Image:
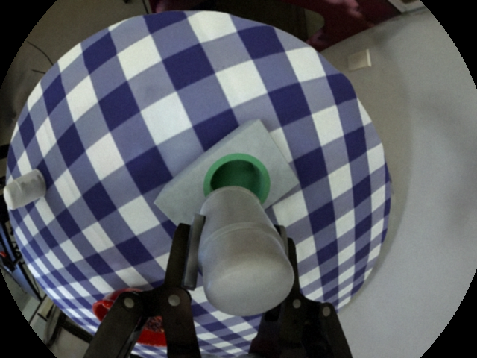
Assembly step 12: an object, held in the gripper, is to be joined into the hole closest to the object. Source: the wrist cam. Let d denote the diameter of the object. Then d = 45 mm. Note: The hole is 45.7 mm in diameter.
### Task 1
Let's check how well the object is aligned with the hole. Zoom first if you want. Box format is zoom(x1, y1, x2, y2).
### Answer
zoom(100, 108, 350, 358)
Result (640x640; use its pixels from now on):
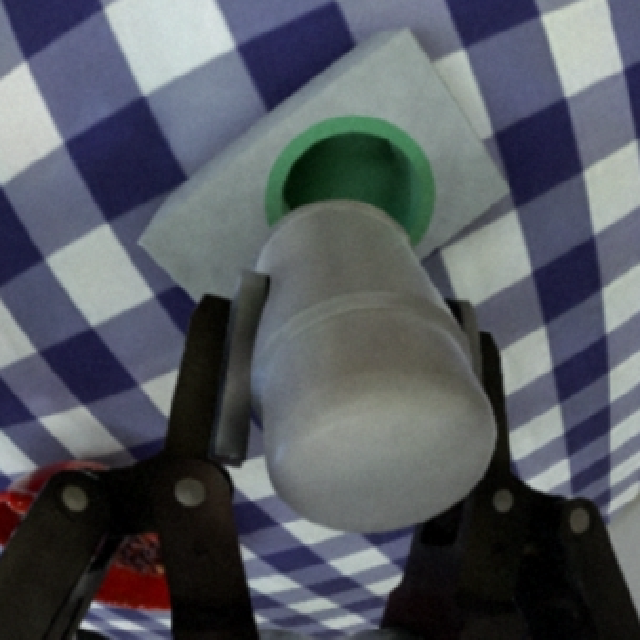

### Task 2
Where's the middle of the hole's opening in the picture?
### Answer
(352, 202)

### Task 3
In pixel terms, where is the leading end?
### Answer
(335, 281)

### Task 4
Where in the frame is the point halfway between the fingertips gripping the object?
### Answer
(350, 297)

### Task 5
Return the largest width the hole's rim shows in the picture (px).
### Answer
142

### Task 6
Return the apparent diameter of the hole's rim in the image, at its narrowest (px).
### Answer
132

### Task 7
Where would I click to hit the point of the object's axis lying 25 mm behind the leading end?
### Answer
(348, 327)

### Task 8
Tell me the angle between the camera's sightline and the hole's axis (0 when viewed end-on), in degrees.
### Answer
21

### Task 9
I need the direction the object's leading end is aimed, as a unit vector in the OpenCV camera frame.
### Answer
[-0.14, -0.19, 0.97]

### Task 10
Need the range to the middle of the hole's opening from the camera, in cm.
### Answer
14.4 cm

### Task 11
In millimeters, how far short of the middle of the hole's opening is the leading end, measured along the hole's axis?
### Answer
29.7 mm

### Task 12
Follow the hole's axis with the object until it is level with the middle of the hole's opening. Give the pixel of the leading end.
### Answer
(323, 237)

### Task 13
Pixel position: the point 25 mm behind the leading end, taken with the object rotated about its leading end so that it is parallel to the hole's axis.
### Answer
(351, 335)

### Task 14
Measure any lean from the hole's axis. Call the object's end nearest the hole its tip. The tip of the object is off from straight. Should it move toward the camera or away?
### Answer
toward

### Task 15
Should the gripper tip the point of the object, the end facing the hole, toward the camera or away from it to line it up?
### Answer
Toward the camera

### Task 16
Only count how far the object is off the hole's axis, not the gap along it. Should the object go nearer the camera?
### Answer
Yes

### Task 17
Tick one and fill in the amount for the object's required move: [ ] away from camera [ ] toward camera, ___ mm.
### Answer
Toward camera, 7.7 mm

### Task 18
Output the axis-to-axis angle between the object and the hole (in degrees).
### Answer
5
